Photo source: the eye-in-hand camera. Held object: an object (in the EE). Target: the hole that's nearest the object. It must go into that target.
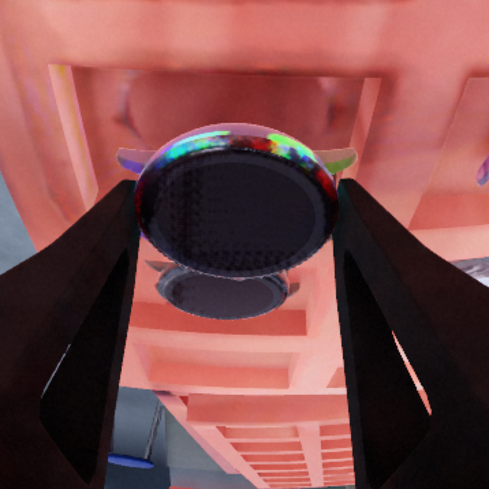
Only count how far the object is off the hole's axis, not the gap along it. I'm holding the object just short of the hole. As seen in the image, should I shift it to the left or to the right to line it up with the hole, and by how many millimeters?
To the left, 6.1 mm

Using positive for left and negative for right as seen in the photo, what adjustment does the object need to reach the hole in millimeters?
+6.1 mm

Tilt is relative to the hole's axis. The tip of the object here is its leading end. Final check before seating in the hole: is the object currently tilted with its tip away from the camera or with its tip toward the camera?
It is tilted with its tip 10° away from the camera.

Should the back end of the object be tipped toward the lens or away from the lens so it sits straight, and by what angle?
Away from the lens, 10°

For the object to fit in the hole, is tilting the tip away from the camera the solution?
No
